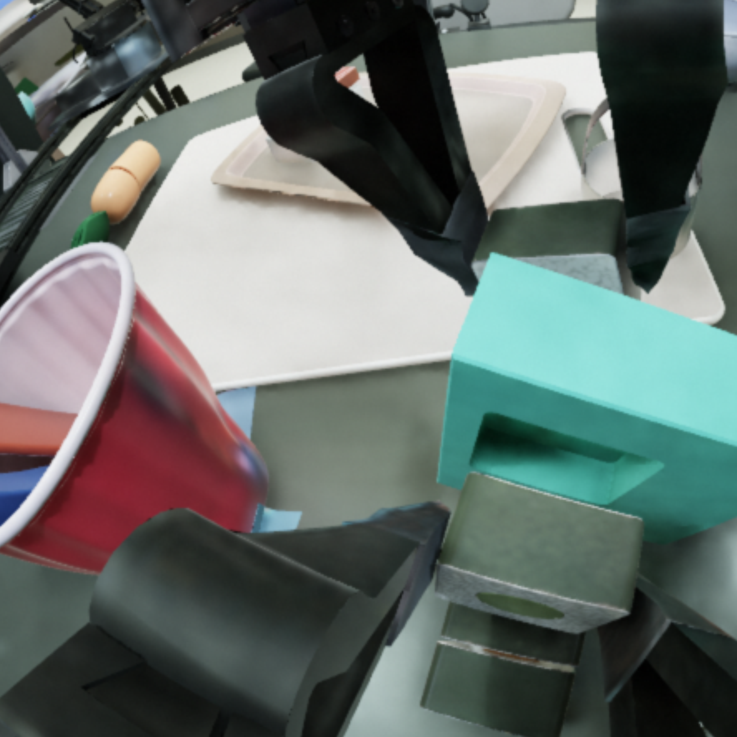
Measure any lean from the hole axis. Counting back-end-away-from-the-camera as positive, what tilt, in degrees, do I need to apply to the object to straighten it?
7 degrees
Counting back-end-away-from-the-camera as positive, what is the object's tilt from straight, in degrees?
-7 degrees
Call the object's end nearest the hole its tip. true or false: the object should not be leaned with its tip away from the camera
true
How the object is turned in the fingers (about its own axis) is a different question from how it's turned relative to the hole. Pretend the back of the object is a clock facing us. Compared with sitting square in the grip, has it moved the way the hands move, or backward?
It has moved backward, 5°.
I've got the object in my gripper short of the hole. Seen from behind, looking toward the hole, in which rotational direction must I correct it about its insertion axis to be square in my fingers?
Clockwise
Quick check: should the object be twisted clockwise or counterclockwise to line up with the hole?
clockwise
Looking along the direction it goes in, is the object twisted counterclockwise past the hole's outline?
Yes.
